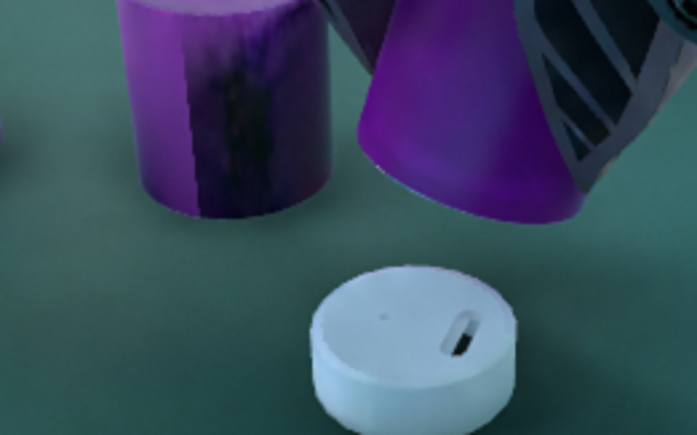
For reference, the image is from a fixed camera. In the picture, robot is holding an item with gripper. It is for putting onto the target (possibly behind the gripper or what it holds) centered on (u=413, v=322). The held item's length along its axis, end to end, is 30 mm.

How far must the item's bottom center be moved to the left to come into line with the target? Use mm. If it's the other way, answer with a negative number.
+6.4
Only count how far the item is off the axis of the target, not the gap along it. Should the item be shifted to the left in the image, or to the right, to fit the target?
It should be shifted to the left.
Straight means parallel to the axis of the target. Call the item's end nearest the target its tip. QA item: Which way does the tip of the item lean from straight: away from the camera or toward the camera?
The tip leans 8° toward the camera.
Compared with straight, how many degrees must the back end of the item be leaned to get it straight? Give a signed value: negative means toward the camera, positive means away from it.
-8°
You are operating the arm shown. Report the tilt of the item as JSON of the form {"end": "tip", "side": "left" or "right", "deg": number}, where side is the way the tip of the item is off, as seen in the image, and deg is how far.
{"end": "tip", "side": "left", "deg": 17}
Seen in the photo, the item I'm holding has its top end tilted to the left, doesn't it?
No
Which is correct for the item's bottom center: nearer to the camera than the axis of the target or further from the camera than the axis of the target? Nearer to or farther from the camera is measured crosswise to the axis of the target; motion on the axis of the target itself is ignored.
Further
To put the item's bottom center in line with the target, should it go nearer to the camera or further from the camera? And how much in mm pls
Nearer, 12.9 mm
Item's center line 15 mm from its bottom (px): [512, 45]
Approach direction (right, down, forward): [0.00, 0.83, 0.56]
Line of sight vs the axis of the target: 53°
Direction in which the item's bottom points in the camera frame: [-0.30, 0.86, 0.41]
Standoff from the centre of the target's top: 12.6 mm
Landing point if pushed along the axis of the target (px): [469, 256]
